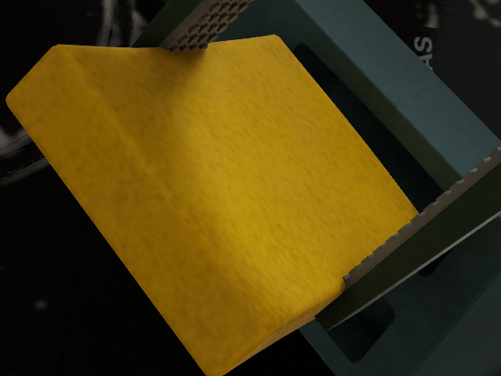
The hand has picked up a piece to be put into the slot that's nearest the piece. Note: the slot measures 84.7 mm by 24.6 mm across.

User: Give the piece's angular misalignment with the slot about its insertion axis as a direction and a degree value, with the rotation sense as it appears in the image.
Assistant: clockwise 10 deg
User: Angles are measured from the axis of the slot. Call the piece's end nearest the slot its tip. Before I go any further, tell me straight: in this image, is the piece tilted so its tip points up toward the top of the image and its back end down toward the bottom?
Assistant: Yes
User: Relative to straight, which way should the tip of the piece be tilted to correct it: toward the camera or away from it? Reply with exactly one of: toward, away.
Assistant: toward
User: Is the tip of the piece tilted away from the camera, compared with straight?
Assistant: Yes
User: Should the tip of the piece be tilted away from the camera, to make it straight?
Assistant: No
